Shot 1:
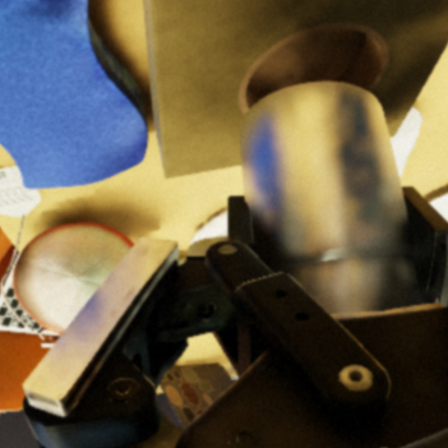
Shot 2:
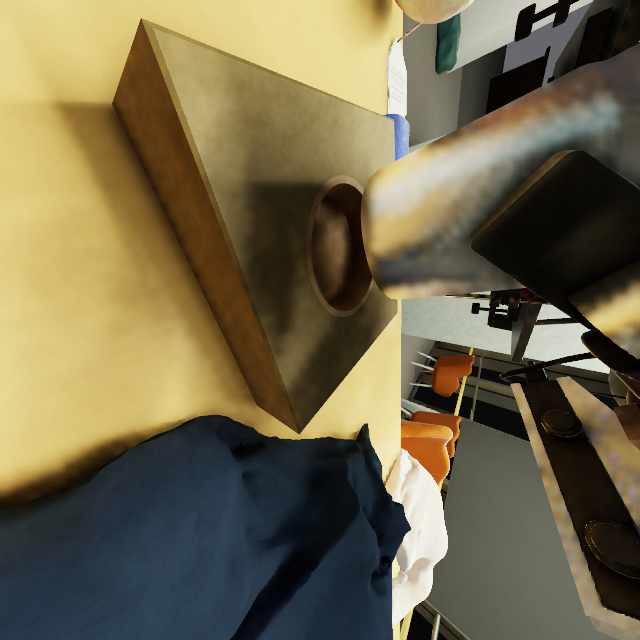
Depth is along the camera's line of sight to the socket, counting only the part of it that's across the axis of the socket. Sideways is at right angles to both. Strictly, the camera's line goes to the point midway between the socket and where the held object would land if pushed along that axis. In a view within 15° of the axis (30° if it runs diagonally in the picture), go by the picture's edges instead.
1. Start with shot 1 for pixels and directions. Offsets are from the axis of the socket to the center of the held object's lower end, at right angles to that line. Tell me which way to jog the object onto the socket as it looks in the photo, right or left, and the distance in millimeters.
Right, 7.0 millimeters
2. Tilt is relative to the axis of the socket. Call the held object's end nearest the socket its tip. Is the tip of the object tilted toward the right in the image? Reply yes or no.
yes
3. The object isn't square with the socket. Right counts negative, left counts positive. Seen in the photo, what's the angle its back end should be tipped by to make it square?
-12°
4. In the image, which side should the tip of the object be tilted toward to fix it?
Left
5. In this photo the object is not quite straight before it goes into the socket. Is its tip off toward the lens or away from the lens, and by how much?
Toward the lens, 5°
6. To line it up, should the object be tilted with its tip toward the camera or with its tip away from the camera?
Tilt it 5° with its tip away from the camera.
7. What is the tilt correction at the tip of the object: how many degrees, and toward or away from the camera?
5° away from the camera
